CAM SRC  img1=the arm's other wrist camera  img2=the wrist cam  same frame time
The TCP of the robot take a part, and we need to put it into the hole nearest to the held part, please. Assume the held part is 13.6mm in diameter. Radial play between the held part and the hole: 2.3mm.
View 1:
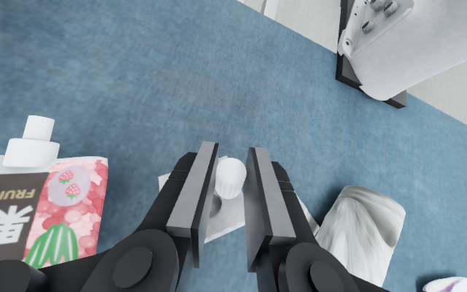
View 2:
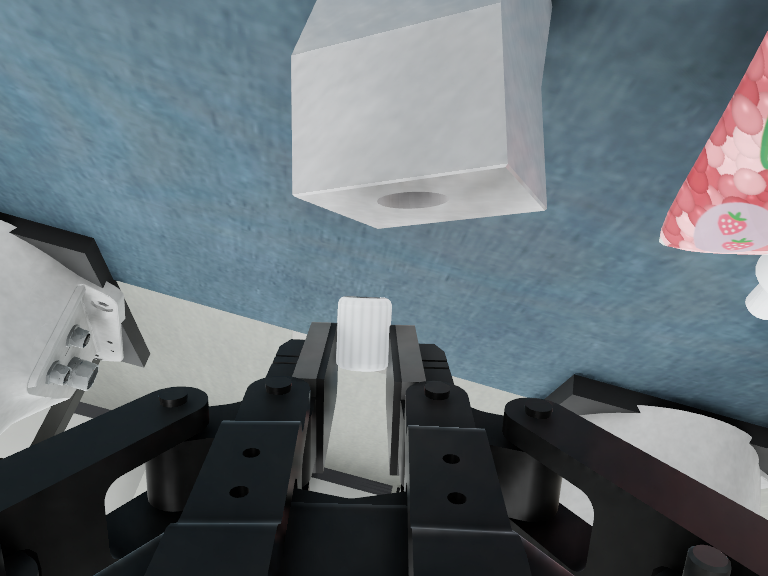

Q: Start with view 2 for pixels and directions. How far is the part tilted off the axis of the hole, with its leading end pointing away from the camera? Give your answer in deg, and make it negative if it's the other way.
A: -6
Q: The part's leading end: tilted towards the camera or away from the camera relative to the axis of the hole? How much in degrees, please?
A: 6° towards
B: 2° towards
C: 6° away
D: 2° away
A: A
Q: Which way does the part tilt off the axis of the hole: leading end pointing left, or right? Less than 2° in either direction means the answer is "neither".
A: Right
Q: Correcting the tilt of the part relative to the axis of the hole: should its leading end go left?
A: Yes
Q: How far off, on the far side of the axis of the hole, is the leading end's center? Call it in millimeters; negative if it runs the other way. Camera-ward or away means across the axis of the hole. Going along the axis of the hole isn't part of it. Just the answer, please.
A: 2.7
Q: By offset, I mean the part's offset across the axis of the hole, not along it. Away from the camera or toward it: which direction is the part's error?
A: Away from the camera.
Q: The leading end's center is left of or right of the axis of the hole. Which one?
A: Left
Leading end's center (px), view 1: x=228, y=187
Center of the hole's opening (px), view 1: x=207, y=202
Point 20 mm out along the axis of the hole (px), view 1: x=204, y=193
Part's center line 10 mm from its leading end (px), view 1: x=229, y=178
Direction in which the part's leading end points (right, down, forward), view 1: [-0.11, 0.65, 0.75]
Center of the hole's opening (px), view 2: x=412, y=200
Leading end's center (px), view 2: x=365, y=297
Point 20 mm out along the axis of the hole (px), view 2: x=415, y=278
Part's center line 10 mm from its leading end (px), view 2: x=363, y=336
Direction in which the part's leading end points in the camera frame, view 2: [0.04, -1.00, -0.01]
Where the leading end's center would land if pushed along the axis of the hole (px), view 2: x=363, y=204
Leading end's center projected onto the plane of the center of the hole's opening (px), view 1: x=227, y=199
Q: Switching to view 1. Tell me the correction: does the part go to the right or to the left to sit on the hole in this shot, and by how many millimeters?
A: To the left, 12.9 millimeters
